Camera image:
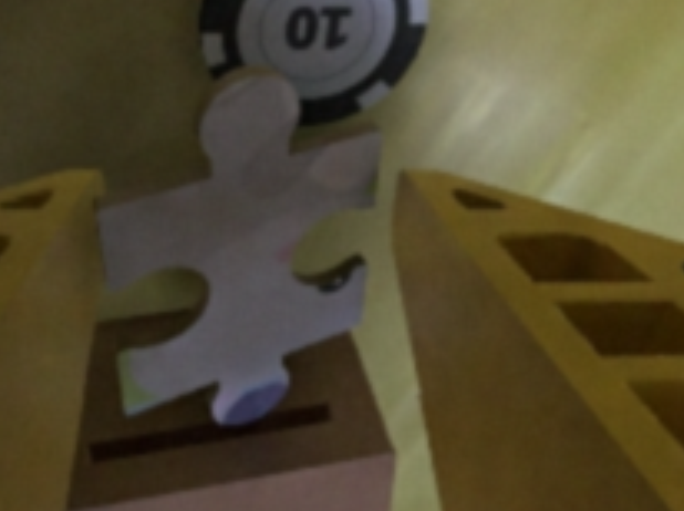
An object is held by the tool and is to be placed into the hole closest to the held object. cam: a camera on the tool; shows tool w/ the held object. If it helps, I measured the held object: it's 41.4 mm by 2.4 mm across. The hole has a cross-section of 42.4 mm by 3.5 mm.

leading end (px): [248, 413]

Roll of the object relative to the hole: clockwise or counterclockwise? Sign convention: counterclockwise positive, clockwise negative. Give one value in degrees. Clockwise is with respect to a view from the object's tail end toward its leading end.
13
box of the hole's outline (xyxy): [87, 402, 333, 464]

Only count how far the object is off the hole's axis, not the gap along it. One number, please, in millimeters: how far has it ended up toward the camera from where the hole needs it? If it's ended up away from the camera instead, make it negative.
-1.2 mm

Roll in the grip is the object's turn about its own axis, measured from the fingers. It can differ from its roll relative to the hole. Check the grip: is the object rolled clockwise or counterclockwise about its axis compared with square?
counterclockwise

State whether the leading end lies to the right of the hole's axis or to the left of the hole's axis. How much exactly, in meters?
0.0064 m right

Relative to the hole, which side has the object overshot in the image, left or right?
Right
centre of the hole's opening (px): [212, 432]
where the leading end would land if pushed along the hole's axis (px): [248, 423]

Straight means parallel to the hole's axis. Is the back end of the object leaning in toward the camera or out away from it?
toward

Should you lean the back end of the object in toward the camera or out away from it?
away
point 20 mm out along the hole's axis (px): [207, 351]
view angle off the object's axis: 32°
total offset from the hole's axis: 0.0065 m
